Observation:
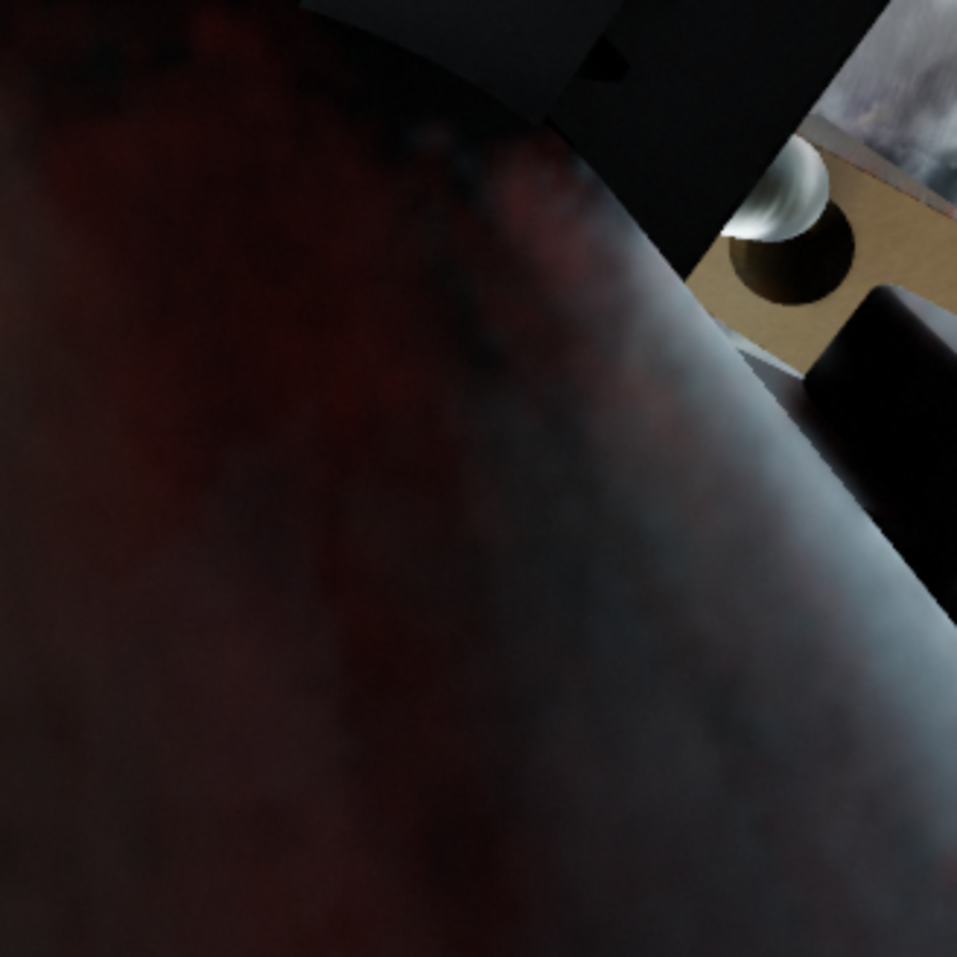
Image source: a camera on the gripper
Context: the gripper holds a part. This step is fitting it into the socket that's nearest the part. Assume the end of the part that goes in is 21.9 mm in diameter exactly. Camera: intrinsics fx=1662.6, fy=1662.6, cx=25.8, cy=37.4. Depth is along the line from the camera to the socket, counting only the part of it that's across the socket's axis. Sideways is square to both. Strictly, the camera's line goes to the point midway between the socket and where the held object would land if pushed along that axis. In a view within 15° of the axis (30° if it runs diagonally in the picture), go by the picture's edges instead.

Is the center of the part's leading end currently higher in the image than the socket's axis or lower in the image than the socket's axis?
higher
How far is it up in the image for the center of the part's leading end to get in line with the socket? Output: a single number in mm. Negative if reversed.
-8.7
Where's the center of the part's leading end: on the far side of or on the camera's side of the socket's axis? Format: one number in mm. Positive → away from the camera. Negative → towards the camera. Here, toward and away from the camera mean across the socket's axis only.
7.2
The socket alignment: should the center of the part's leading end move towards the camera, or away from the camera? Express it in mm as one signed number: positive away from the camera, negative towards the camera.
-7.2
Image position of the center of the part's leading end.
(769, 184)
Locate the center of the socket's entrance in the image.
(790, 245)
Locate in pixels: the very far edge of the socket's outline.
(734, 218)
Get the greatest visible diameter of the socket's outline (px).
126 px
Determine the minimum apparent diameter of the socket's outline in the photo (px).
119 px
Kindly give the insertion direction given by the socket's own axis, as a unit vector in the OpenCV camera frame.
[0.67, 0.24, 0.70]
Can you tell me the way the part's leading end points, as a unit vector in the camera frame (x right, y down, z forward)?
[0.64, 0.14, 0.76]
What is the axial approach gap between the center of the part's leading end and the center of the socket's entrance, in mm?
3.9 mm
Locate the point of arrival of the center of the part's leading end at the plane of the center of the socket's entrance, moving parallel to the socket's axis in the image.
(776, 188)
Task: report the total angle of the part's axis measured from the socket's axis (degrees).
7°
